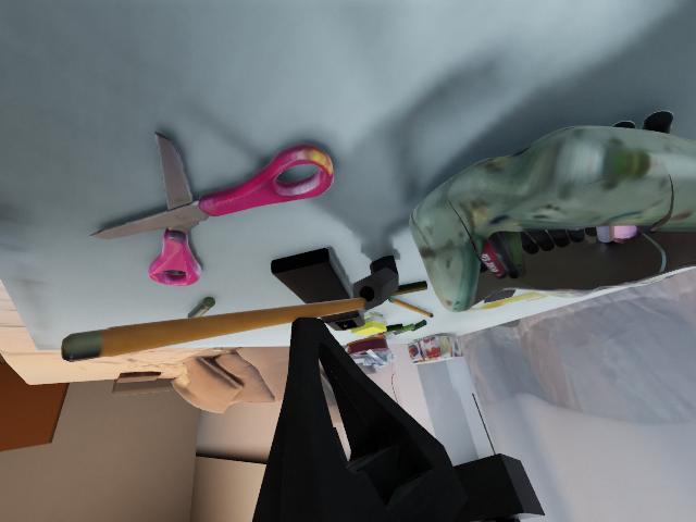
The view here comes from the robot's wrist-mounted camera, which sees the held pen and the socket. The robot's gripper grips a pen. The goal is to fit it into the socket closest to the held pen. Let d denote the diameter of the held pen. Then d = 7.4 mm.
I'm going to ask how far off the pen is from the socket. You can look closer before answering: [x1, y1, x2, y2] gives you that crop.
[320, 240, 430, 350]
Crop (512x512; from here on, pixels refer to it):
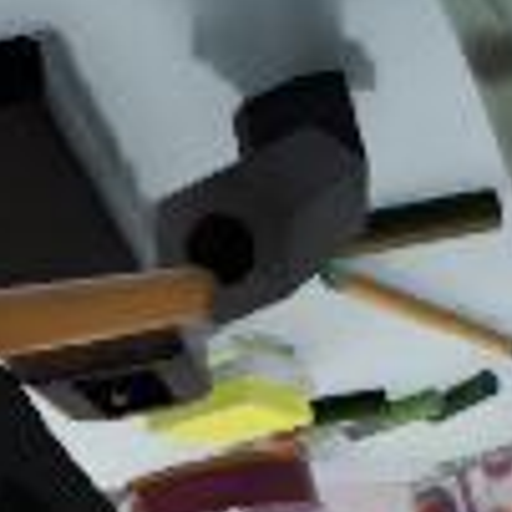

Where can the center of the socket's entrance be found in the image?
(219,249)

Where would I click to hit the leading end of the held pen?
(201,292)

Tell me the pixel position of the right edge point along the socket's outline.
(256,254)

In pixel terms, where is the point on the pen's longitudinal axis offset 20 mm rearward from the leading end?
(121,304)

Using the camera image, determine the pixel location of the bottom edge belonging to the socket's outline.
(219,287)

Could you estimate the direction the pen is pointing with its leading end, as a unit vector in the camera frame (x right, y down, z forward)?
[0.55, 0.06, 0.83]

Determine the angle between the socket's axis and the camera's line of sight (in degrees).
27

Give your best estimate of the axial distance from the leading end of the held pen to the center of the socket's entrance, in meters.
0.0106

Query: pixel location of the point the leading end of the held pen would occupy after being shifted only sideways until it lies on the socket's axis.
(190,268)

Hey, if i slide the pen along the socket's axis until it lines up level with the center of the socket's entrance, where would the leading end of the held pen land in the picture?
(229,272)

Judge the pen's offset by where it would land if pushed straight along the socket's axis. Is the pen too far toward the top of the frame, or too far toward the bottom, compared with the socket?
Too far toward the bottom

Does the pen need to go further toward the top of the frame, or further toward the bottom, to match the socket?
Further toward the top

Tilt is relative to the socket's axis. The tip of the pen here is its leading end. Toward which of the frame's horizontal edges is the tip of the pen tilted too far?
Toward the bottom edge

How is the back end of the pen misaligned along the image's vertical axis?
Tilted up

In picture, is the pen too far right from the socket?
Yes

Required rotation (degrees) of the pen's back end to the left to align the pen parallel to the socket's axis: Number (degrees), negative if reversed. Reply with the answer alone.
-8

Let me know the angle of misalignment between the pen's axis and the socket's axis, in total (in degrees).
13
